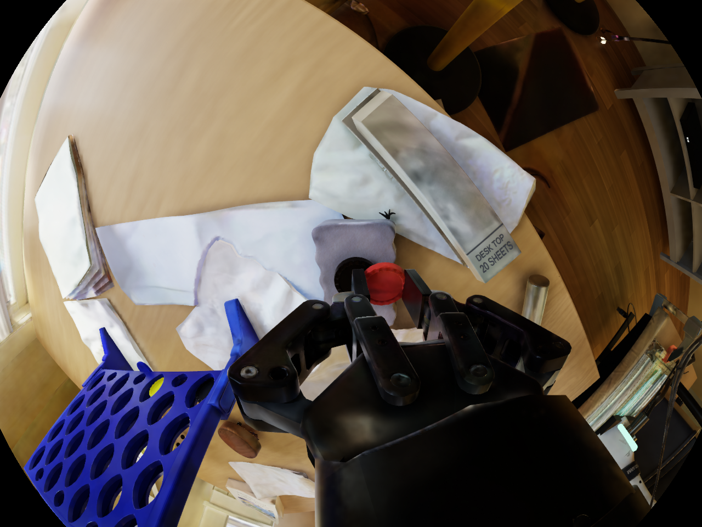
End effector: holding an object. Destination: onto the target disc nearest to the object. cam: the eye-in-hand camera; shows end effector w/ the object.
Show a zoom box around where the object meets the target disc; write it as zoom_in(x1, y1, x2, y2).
zoom_in(300, 210, 450, 360)
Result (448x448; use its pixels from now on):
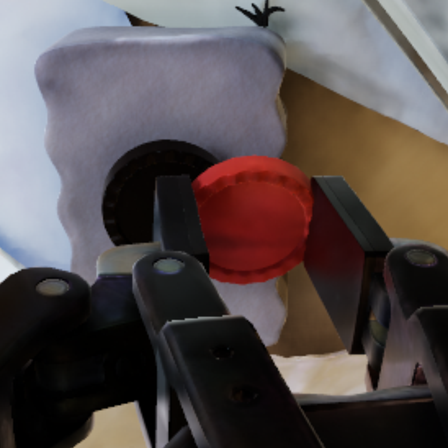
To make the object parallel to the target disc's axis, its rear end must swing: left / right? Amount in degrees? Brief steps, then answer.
Leading end at (248, 213)
10 mm back along its center line: (256, 242)
If it were straight, that would be at (251, 235)
The difference has a component of 4.5 px right
At about 4.75 px/mm, that's 4.5 / 4.75 = 0.9 mm
Its rear end leans asin(0.9 / 10) = 5° that way, so its leading end points left
Final answer: 5° left
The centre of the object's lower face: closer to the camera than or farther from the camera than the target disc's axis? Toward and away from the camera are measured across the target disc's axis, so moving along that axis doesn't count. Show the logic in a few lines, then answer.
Leading end at (248, 213), target disc at (170, 214)
Gap along the axis ≈ 5.2 mm
Pushed straight on, it lands at (247, 203)
Its miss has a component of 8.0 px closer to the camera
Scale that way ≈ 3.95 px/mm
Offset = 8.0 / 3.95 = 2.0 mm
Final answer: closer
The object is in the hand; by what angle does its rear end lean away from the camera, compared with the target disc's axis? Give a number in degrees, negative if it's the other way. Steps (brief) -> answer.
Leading end at (248, 213)
10 mm back along its center line: (256, 242)
If it were straight, that would be at (251, 235)
The difference has a component of 7.6 px farther from the camera
At about 4.18 px/mm, that's 7.6 / 4.18 = 1.8 mm
Its rear end leans asin(1.8 / 10) = 10° that way, so its leading end points closer to the camera
Final answer: 10
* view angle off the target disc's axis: 27°
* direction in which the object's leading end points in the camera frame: [-0.06, -0.55, 0.83]
